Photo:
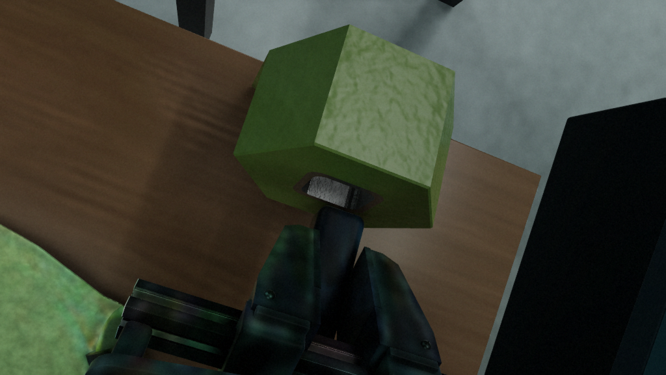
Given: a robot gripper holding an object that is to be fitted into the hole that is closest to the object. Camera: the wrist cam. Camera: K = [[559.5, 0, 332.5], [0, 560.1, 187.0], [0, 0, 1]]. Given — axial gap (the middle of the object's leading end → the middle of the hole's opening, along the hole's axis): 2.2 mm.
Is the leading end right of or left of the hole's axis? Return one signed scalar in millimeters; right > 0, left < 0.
3

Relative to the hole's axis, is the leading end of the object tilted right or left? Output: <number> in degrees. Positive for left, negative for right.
-1

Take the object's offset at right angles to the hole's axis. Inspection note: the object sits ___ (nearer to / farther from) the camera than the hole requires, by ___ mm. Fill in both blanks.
Farther from, 13 mm

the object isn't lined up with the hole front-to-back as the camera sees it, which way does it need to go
forward, toward the camera

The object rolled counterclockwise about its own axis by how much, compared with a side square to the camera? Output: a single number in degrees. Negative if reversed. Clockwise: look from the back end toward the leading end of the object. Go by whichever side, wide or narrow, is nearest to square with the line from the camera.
-11
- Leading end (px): x=339, y=214
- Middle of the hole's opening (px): x=336, y=193
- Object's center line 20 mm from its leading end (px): x=323, y=272
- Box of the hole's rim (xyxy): [298, 174, 378, 211]
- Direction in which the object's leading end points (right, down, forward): [0.26, -0.91, 0.33]
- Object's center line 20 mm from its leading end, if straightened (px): x=323, y=272
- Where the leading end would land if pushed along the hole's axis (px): x=341, y=208
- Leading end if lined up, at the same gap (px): x=335, y=200
